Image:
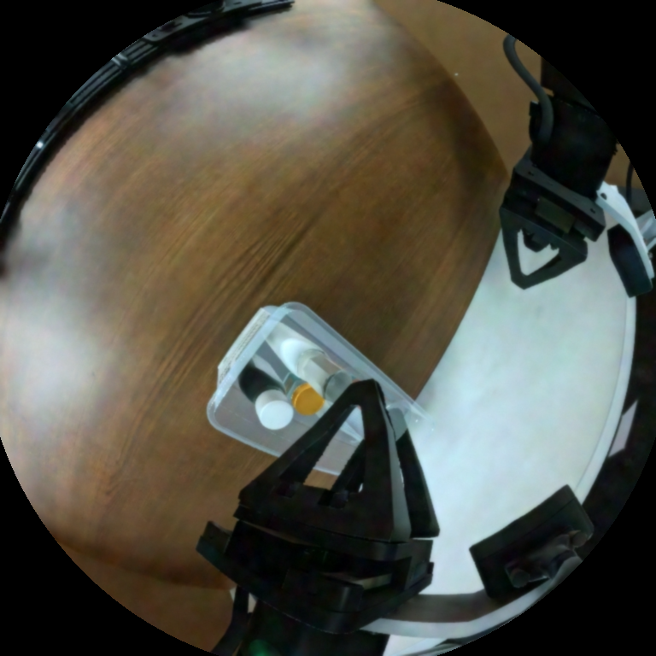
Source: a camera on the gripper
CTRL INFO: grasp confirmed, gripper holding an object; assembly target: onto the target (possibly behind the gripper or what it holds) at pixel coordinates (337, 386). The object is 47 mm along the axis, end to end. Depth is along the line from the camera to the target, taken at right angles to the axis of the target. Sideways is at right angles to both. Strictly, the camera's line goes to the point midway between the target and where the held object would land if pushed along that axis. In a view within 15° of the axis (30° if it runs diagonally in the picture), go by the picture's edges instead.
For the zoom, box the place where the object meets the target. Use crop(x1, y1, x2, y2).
crop(280, 330, 380, 430)
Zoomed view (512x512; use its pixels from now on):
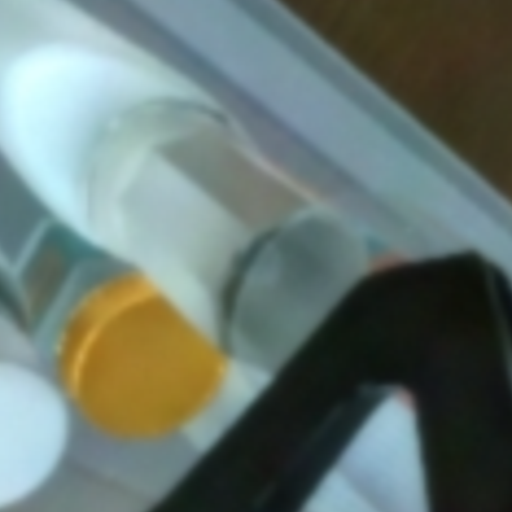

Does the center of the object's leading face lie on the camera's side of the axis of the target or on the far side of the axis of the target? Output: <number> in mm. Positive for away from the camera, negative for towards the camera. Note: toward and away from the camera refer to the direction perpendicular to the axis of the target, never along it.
-2.5

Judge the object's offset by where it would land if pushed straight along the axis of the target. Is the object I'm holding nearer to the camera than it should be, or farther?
It's nearer than it should be.

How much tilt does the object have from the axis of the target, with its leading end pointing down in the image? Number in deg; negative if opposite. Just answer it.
-1
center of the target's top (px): (294, 292)
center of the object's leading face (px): (341, 304)
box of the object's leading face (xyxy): [230, 190, 442, 410]
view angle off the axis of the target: 39°
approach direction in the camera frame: [-0.45, -0.21, 0.87]
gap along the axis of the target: 12.0 mm
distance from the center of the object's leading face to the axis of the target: 3.8 mm
